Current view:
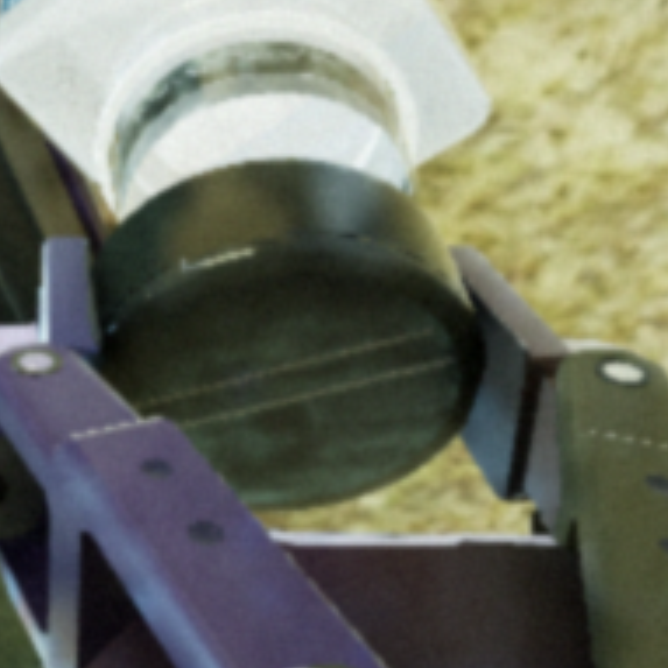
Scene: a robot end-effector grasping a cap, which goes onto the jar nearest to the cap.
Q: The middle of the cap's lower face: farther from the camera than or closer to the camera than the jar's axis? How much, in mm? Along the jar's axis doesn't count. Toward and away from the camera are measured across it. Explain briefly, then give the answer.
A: Leading end at (264, 299), jar at (265, 211)
Gap along the axis ≈ 17.8 mm
Pushed straight on, it lands at (251, 224)
Its miss has a component of 10.8 px farther from the camera
Scale that way ≈ 4.66 px/mm
Offset = 10.8 / 4.66 = 2.3 mm
Final answer: farther, 2.3 mm
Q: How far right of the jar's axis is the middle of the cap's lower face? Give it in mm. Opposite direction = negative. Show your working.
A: Leading end at (264, 299), jar at (265, 211)
Gap along the axis ≈ 17.8 mm
Pushed straight on, it lands at (251, 224)
Its miss has a component of 17.0 px left
Scale that way ≈ 6.18 px/mm
Offset = 17.0 / 6.18 = 2.8 mm
Final answer: -2.8
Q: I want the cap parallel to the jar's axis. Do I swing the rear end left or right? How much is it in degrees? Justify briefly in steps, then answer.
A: Leading end at (264, 299)
10 mm back along its center line: (274, 348)
If it were straight, that would be at (273, 348)
The difference has a component of 1.0 px right
At about 7.03 px/mm, that's 1.0 / 7.03 = 0.1 mm
Its rear end leans asin(0.1 / 10) = 1° that way, so its leading end points left
Final answer: left, 1 degree
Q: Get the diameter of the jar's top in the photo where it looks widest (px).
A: 305 px
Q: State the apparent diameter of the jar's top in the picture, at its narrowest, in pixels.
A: 230 px
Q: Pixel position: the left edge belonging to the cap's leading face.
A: (89, 329)
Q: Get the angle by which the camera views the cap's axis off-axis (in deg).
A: 45 degrees
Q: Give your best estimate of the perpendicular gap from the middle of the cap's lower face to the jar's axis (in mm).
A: 3.6 mm
